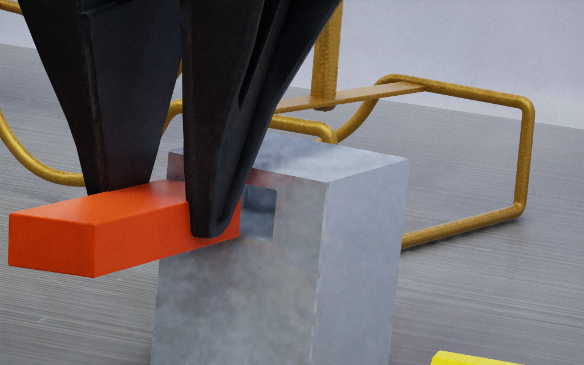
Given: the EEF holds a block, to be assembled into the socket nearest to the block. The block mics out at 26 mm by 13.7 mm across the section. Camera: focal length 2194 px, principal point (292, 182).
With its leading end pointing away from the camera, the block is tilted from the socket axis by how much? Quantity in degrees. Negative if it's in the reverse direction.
0.8
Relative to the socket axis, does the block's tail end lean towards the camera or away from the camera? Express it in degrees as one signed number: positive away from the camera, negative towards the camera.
-0.8
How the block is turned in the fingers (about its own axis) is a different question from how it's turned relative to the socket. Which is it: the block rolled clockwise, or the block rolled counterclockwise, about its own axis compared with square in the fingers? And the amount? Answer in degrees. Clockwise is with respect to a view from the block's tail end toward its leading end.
Counterclockwise, 0.1°
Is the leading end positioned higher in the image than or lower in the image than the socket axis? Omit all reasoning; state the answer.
Higher
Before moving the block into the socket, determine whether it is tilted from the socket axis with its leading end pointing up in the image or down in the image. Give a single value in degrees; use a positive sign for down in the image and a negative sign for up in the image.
0.6
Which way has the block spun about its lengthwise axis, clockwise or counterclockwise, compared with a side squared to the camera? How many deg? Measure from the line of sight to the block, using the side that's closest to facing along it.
Clockwise, 18.6°
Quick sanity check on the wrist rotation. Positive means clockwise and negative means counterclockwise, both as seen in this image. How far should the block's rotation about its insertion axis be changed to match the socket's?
3.9°
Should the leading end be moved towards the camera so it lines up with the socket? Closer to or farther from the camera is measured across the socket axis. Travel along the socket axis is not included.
Yes
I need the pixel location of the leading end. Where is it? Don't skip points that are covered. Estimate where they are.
(200, 207)
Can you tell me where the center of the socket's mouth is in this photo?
(231, 207)
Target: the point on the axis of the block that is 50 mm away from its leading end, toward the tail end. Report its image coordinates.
(106, 231)
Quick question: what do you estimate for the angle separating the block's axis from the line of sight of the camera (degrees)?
30.4°
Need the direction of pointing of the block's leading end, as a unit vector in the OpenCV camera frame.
[0.45, -0.11, 0.88]
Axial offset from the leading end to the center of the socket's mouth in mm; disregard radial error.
1.2 mm
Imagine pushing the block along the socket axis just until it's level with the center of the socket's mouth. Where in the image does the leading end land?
(202, 207)
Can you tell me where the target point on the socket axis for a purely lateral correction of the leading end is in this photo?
(229, 208)
